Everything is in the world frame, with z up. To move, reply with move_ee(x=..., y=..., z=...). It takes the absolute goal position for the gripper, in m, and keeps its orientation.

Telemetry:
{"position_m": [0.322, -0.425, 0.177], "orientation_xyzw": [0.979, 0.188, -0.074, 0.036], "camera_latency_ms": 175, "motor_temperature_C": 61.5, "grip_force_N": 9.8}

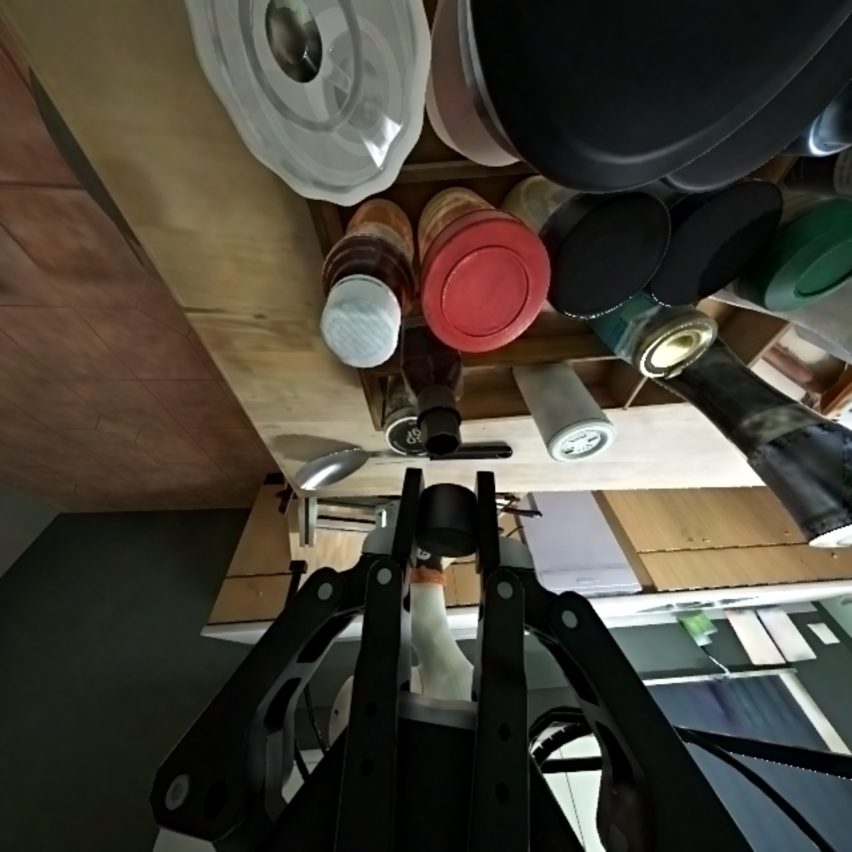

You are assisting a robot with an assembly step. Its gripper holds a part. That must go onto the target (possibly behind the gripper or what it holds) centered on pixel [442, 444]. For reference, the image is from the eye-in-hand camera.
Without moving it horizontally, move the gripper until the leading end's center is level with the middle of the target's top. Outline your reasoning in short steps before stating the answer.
Now at [0.322, -0.425, 0.177]
Move by [0.000, 0.000, -0.032]
x: 0.322 + 0.000 = 0.322
y: -0.425 + 0.000 = -0.425
z: 0.177 - 0.032 = 0.145
Answer: move_ee(x=0.322, y=-0.425, z=0.145)
